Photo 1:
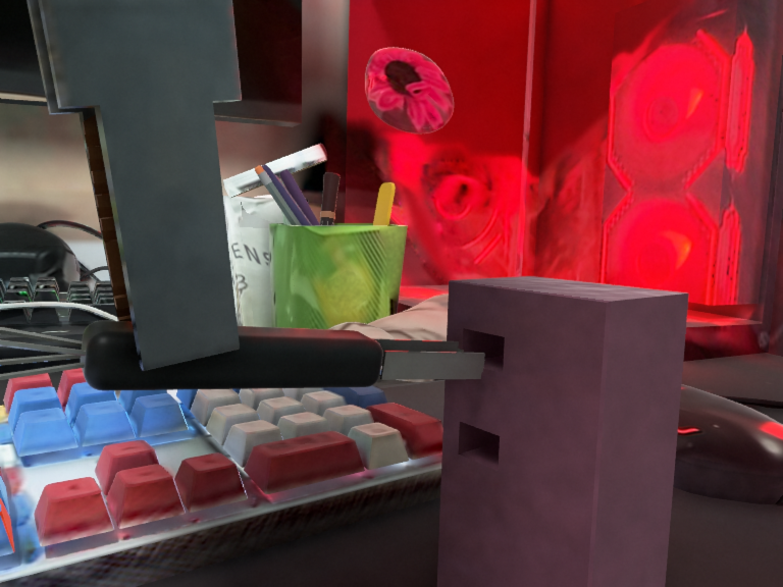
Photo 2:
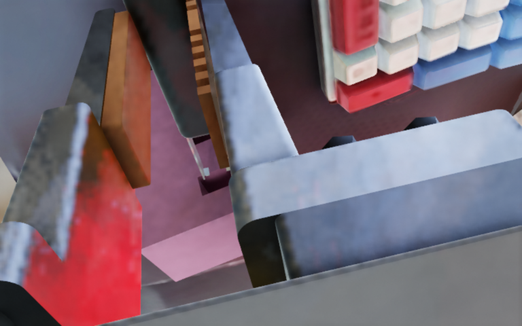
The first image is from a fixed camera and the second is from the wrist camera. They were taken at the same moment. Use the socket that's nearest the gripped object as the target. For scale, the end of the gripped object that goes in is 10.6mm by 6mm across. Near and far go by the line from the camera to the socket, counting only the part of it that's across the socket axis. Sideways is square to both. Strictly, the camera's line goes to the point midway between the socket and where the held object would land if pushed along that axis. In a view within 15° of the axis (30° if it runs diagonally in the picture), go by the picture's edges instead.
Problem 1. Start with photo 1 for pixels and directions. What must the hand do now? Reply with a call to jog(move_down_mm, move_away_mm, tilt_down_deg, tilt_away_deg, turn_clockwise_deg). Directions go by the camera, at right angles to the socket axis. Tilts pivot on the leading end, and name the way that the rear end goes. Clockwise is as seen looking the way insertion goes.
jog(-1.7, -2.2, 8, -6, -5)

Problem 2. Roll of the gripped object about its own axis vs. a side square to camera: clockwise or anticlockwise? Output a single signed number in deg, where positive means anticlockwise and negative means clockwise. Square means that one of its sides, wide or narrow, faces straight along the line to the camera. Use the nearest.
-16

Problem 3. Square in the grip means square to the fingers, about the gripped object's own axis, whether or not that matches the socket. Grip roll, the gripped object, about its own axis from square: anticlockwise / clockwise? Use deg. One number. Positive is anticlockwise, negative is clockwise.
1
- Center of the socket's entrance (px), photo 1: (482, 350)
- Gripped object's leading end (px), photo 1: (470, 359)
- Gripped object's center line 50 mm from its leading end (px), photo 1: (264, 356)
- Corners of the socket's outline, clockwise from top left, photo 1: (463, 328), (504, 336), (502, 373), (461, 362)
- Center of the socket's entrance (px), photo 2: (216, 179)
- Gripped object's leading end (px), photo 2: (217, 169)
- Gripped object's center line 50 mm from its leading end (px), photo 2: (183, 73)
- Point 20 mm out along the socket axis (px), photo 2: (196, 147)
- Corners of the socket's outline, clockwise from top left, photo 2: (197, 177), (231, 163), (237, 182), (202, 196)
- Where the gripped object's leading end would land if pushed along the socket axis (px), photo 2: (219, 172)
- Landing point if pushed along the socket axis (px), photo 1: (477, 358)

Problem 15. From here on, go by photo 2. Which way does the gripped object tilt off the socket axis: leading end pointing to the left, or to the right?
Left

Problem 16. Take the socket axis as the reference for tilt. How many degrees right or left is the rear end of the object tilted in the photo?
6° right.
